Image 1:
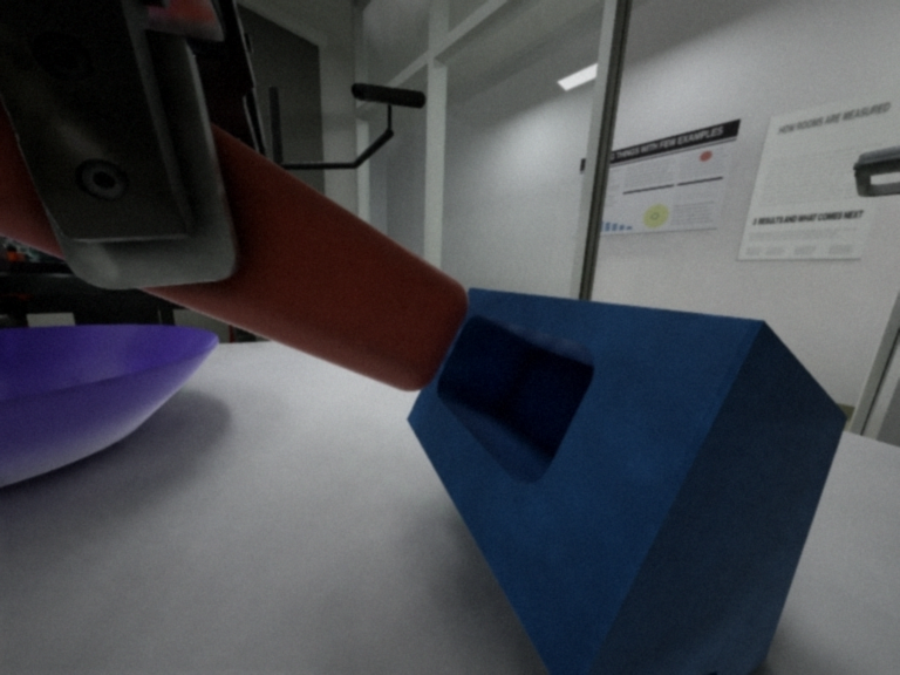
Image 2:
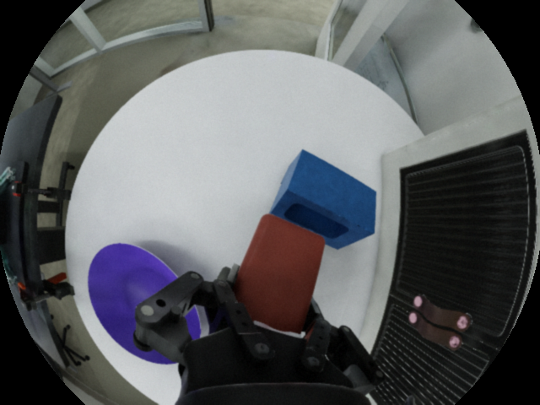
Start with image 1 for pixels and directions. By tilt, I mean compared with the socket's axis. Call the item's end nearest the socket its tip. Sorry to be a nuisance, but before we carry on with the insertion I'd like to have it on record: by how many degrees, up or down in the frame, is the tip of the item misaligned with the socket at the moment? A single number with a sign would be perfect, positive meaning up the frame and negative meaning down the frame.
-2°
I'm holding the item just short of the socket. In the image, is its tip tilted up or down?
Down
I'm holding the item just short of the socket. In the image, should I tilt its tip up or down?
Up
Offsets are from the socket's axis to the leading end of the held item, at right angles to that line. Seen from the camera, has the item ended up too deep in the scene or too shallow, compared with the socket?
Too deep
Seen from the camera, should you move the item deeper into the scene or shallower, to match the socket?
Shallower
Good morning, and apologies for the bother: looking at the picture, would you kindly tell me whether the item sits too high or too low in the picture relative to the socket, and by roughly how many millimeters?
Too high, by 4.3 mm
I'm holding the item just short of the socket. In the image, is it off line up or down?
up
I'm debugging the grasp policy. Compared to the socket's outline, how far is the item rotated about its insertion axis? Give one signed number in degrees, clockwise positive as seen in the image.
-2°
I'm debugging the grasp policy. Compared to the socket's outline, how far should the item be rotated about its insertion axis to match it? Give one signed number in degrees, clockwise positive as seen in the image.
2°
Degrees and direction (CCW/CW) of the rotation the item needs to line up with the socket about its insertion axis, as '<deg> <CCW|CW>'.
2 CW
